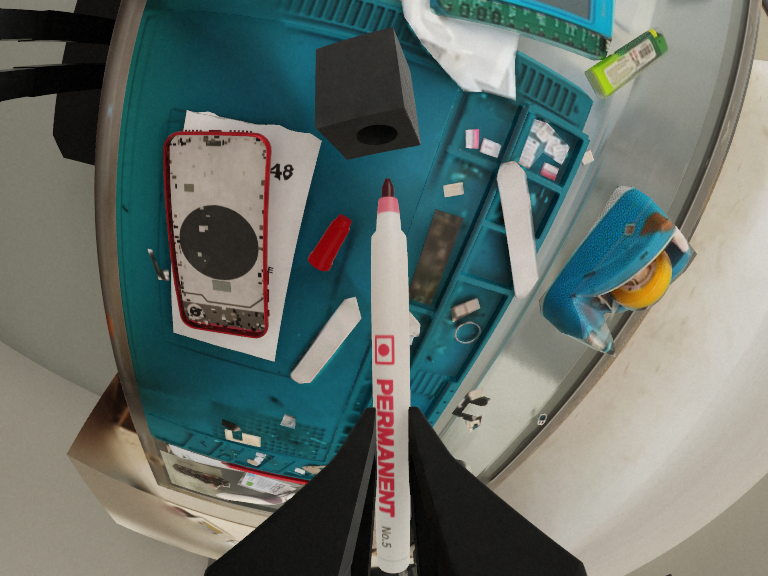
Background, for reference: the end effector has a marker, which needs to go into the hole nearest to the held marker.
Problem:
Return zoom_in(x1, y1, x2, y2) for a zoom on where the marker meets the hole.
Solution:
zoom_in(270, 50, 510, 290)
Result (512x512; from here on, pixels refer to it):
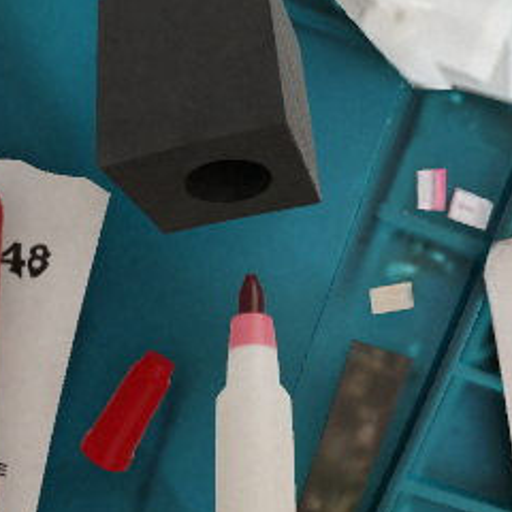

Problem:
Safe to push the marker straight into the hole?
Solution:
Not yet. Swing the marker's tail end 4° right and 2° away from the camera, pivoting on its leading end. Move the marker 3 mm left and 4 mm away from the camera. Then push it straight in.
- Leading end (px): (251, 273)
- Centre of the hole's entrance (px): (228, 182)
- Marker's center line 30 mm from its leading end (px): (254, 450)
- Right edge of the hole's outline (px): (272, 178)
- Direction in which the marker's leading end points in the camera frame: [-0.02, -0.99, 0.11]
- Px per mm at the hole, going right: 5.6
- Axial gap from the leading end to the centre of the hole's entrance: 20 mm
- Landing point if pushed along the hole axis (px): (241, 168)
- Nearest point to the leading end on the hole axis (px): (236, 284)
